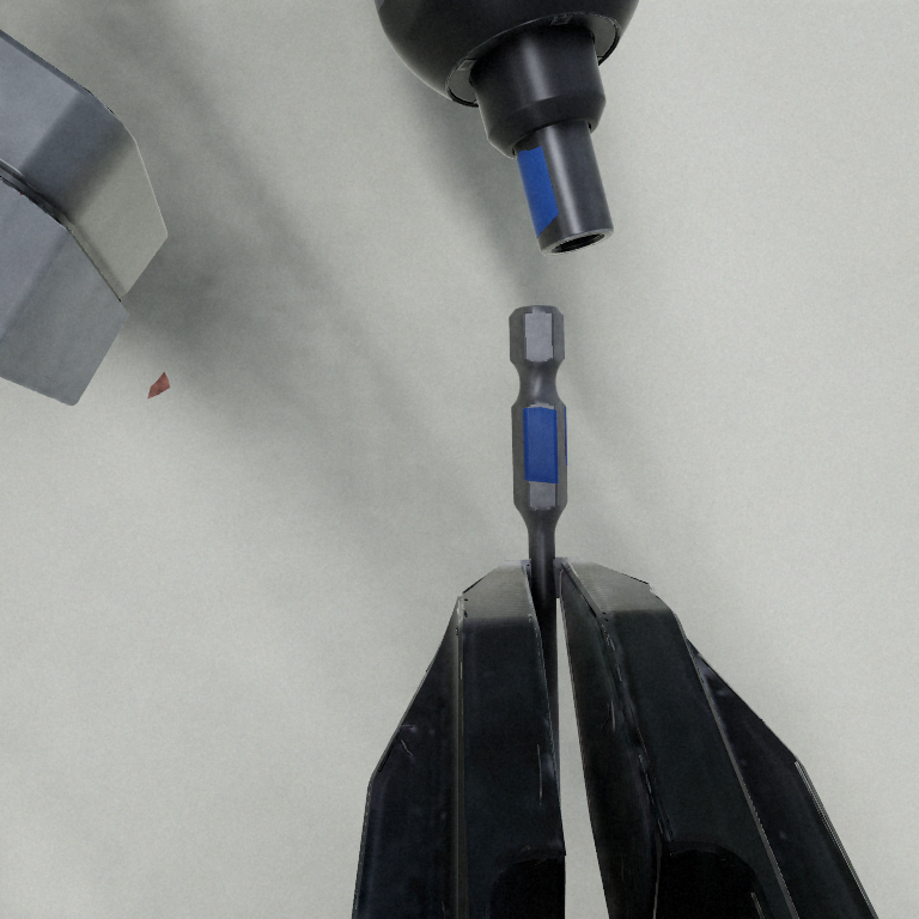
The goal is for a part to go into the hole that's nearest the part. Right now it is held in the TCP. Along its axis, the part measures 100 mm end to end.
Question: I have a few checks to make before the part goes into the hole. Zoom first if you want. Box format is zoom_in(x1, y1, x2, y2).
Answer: zoom_in(390, 210, 720, 540)
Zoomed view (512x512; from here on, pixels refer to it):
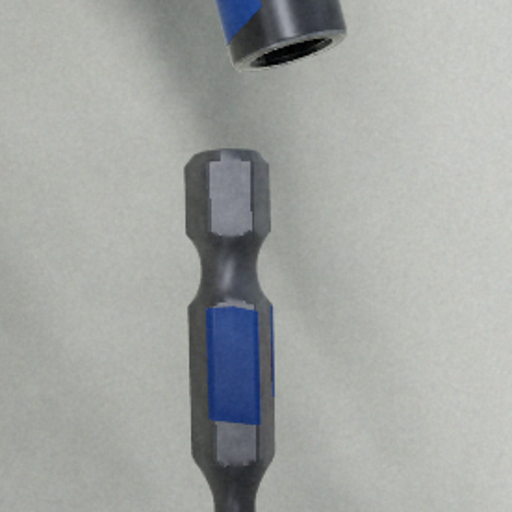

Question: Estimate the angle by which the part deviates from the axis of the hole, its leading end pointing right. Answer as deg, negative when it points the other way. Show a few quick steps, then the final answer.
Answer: Leading end at (226, 152)
20 mm back along its center line: (231, 391)
If it were straight, that would be at (285, 384)
The difference has a component of 53.7 px left
At about 11.94 px/mm, that's 53.7 / 11.94 = 4.5 mm
Its rear end leans asin(4.5 / 20) = 13° that way, so its leading end points right
Answer: 13

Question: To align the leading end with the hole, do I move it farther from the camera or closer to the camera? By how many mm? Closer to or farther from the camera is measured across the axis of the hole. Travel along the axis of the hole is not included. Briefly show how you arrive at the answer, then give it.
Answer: Leading end at (226, 152), hole at (290, 53)
Gap along the axis ≈ 7.5 mm
Pushed straight in, it lands at (203, 63)
Its miss has a component of 14.6 px closer to the camera
Scale that way ≈ 2.18 px/mm
Offset = 14.6 / 2.18 = 6.7 mm
Answer: 6.7 mm farther

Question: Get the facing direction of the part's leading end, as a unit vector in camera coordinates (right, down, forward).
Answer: [-0.03, -1.00, -0.08]

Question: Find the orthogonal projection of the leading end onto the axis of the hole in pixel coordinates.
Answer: (312, 137)
